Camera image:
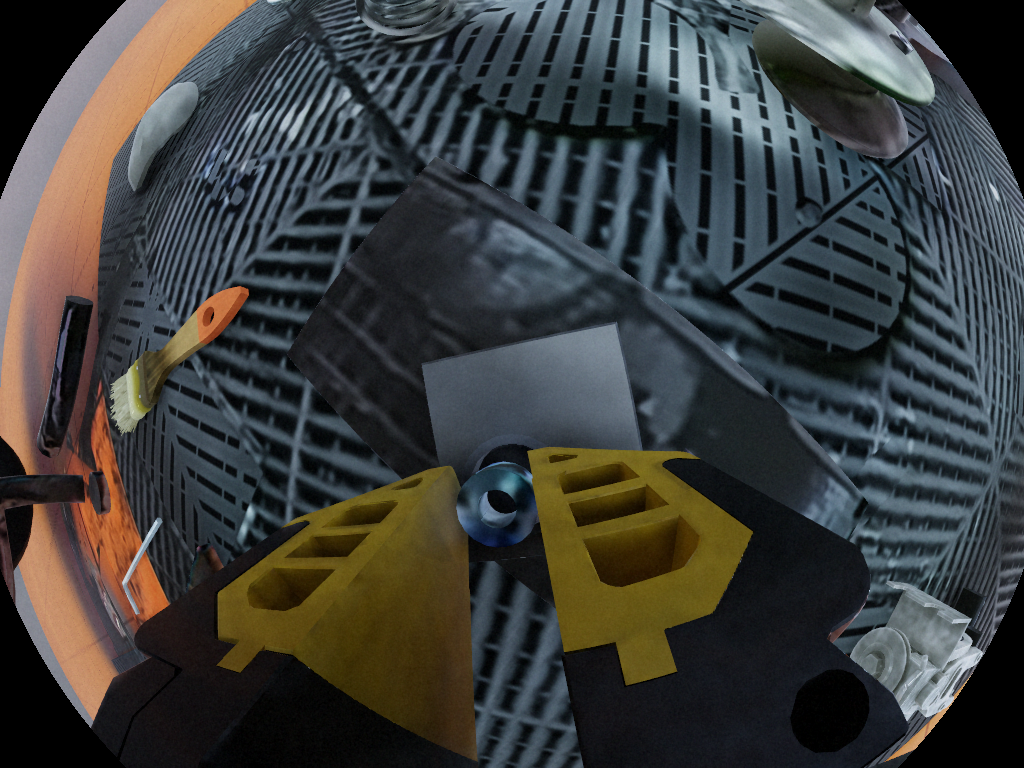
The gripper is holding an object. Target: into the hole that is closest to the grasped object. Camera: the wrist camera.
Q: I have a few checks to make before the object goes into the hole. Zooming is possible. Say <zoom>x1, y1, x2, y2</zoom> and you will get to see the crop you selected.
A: <zoom>430, 400, 580, 550</zoom>
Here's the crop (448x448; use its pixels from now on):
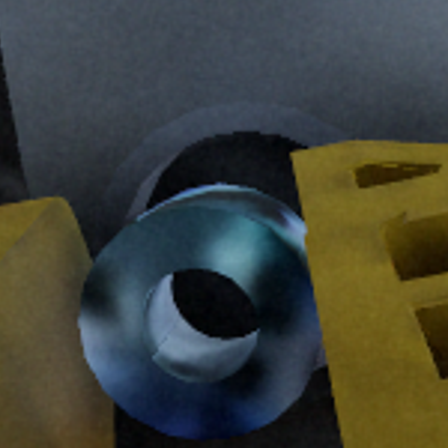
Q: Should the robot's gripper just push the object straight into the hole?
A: Yes. It's lined up and straight, so guide it straight in.
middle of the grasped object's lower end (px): (224, 287)
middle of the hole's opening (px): (248, 261)
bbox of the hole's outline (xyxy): [121, 132, 380, 385]
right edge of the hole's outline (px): (381, 264)
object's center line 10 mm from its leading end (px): (205, 316)
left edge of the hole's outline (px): (119, 255)
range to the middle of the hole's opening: 9.9 cm
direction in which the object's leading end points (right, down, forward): [0.13, 0.07, 0.99]
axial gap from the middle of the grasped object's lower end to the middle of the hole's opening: 4.7 mm
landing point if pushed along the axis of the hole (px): (234, 274)
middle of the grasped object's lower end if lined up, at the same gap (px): (239, 273)
